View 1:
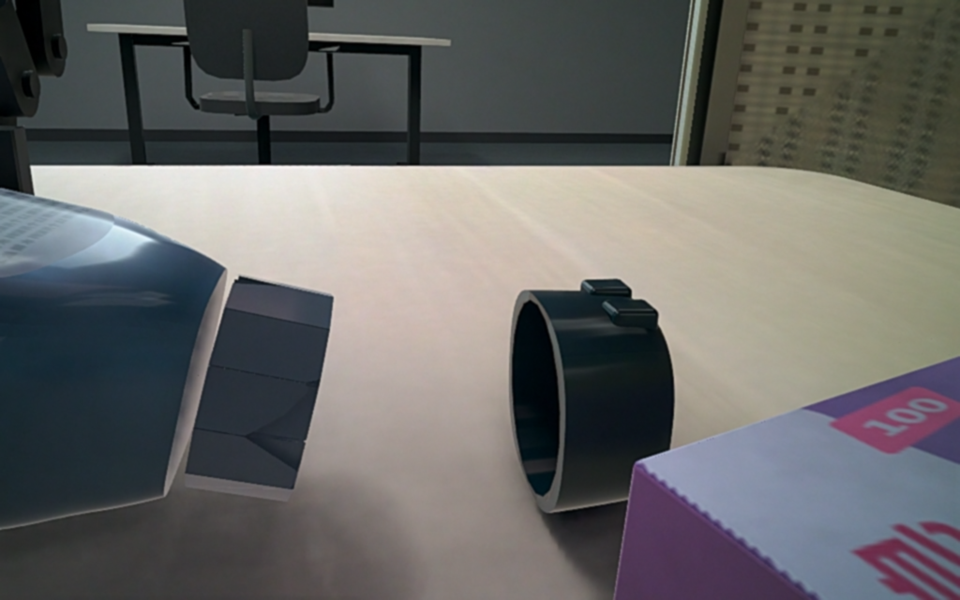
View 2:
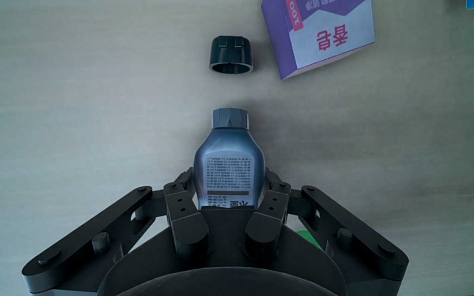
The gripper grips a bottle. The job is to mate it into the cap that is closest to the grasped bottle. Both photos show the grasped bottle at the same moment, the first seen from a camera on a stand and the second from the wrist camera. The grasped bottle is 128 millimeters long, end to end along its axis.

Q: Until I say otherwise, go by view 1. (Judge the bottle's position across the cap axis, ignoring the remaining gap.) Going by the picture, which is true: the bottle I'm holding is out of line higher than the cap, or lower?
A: higher
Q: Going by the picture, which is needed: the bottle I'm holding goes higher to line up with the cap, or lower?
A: lower
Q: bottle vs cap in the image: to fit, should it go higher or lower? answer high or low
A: low
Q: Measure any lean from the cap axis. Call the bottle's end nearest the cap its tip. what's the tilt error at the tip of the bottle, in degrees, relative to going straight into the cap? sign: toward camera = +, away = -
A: -7°
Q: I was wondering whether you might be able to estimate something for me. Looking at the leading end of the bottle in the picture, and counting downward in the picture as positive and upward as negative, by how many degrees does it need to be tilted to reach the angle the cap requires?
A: -14°
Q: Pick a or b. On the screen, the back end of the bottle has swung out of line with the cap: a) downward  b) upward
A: b
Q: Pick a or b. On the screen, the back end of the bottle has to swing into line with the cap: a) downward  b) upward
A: a
